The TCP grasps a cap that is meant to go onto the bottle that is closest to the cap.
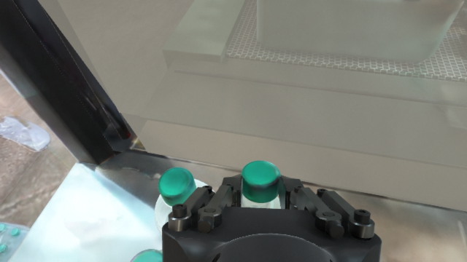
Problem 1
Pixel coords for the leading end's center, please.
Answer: (259, 188)
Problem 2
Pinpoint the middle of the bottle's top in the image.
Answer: (254, 194)
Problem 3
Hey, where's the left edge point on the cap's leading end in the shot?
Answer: (240, 187)
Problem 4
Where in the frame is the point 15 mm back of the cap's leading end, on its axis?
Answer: (260, 174)
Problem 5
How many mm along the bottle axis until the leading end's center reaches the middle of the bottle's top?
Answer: 6.1 mm
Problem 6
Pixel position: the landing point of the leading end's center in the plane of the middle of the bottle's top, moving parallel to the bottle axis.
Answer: (259, 192)
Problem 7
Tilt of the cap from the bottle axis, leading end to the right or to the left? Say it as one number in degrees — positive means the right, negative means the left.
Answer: -1
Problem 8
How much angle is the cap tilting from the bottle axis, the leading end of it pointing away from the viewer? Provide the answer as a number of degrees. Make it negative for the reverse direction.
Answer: -15
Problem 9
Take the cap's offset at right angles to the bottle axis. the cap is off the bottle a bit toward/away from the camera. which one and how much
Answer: away, 2.1 mm
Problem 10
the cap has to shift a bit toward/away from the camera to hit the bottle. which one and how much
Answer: toward, 2.1 mm
